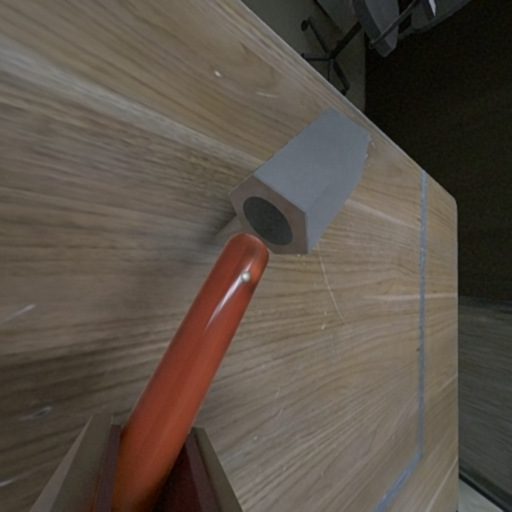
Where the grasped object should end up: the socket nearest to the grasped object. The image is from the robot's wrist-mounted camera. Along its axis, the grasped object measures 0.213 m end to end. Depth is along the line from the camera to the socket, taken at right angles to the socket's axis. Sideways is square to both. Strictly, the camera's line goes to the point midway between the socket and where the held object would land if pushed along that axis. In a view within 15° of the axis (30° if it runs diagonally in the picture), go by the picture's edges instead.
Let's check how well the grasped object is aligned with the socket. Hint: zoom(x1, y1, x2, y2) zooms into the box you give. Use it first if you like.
zoom(120, 120, 380, 380)
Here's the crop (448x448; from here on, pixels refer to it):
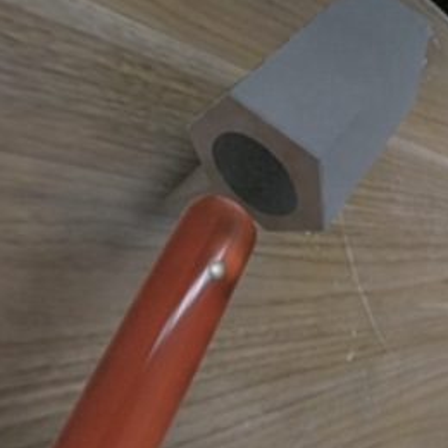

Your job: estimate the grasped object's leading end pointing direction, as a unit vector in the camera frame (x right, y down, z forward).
[0.40, -0.83, 0.38]

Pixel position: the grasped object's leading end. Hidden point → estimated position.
(231, 205)

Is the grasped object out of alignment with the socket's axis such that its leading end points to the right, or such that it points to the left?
Left

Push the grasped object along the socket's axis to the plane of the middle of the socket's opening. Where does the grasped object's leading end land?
(250, 184)

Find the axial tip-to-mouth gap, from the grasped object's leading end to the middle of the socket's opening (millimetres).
6.2

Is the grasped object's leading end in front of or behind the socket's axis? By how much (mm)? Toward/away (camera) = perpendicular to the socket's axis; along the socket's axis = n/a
2.4 mm behind

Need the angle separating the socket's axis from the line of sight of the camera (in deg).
57.9

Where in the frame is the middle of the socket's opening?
(252, 178)

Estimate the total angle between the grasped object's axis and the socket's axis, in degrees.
13.8
